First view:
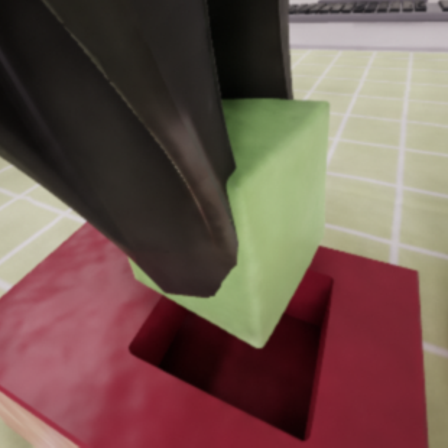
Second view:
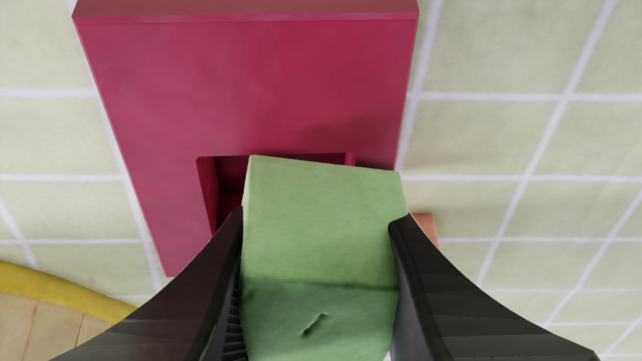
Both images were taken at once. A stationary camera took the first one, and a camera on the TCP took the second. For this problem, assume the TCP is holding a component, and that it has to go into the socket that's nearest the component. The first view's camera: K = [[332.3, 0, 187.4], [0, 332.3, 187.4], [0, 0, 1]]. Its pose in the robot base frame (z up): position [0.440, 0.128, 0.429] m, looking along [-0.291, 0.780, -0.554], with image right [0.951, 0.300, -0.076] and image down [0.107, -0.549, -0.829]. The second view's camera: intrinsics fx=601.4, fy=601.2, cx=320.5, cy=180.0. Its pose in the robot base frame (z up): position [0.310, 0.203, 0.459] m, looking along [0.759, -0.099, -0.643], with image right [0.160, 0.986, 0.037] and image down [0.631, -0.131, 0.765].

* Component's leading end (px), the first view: (231,256)
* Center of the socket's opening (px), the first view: (239,311)
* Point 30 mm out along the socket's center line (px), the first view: (241,207)
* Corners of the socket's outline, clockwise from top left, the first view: (201,237), (338,277), (308,444), (123,351)
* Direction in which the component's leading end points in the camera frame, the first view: [0.16, 0.84, 0.52]
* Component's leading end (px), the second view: (312,212)
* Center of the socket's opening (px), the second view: (279,203)
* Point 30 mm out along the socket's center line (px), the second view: (277,305)
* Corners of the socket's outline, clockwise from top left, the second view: (193,155), (356,152), (348,242), (214,245)
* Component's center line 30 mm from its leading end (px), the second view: (314,317)
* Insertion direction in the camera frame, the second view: [-0.04, -0.76, 0.64]
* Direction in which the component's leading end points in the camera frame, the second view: [-0.02, -0.70, 0.71]
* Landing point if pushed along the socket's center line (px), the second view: (311,189)
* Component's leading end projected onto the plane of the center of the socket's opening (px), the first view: (231,277)
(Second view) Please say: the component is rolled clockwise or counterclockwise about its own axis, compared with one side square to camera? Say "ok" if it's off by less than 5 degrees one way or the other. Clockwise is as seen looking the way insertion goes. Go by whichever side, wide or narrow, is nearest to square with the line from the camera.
Clockwise
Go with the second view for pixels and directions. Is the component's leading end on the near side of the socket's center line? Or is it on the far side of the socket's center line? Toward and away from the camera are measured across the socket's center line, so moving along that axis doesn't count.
Near side
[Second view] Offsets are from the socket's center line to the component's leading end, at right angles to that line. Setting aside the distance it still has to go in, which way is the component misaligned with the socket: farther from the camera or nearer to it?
Nearer
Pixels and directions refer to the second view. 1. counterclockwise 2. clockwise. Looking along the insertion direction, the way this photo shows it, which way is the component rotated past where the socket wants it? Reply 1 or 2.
2
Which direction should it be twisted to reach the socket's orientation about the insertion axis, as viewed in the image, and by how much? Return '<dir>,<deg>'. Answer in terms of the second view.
counterclockwise,11
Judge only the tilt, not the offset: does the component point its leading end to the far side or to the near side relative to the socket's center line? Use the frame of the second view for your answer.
Far side
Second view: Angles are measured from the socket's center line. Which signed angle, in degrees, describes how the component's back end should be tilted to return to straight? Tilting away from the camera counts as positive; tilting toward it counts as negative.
+5°
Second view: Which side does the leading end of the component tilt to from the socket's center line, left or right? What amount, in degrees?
Right, 1 degree
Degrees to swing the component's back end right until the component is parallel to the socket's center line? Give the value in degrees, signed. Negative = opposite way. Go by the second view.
+1
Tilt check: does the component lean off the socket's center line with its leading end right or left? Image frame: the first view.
Right
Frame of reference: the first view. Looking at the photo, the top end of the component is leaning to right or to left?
left
